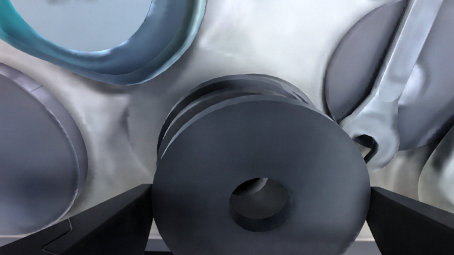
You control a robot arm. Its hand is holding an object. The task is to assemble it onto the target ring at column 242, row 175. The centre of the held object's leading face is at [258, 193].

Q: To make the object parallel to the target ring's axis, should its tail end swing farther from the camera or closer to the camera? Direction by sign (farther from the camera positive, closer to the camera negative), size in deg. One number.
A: 5

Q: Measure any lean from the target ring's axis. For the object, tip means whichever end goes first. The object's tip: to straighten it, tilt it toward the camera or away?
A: Toward, by 5°.

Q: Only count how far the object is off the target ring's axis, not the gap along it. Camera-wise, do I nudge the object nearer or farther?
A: farther

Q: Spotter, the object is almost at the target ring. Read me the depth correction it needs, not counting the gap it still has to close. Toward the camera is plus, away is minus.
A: -4.0 mm

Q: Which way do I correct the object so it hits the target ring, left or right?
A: left

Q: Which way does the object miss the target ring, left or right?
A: right

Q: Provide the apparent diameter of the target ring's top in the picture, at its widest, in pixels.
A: 175

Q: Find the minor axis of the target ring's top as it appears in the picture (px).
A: 148

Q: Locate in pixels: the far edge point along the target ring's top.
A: [250, 240]

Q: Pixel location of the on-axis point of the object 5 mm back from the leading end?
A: [259, 201]

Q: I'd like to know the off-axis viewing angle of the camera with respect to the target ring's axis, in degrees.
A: 33

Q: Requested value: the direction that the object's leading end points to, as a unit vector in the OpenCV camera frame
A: [0.00, -0.33, 0.94]

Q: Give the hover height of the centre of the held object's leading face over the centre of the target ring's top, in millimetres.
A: 19.4

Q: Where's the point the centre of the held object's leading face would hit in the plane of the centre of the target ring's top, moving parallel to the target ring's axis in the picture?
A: [254, 165]

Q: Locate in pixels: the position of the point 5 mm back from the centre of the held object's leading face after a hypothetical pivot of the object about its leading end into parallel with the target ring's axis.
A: [259, 202]

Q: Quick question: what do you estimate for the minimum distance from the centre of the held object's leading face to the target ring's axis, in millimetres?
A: 6.5
